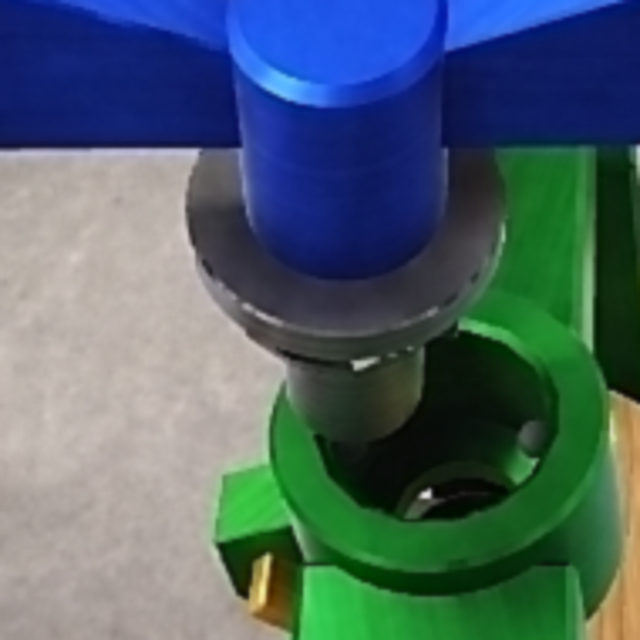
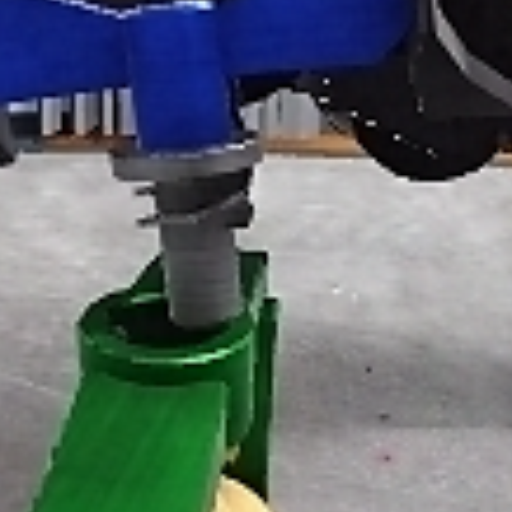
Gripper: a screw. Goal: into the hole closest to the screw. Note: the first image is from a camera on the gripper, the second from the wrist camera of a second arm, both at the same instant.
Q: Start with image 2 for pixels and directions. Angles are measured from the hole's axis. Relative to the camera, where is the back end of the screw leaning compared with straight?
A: Away from the camera

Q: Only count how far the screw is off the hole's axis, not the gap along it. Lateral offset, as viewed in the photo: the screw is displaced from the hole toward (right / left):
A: Right

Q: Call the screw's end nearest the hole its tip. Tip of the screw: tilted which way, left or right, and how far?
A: 7.7° to the right

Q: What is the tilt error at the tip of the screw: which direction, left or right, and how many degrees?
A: Right, 7.7°

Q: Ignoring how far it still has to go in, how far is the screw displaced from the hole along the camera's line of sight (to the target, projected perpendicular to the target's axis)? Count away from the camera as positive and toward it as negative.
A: -3.1 mm
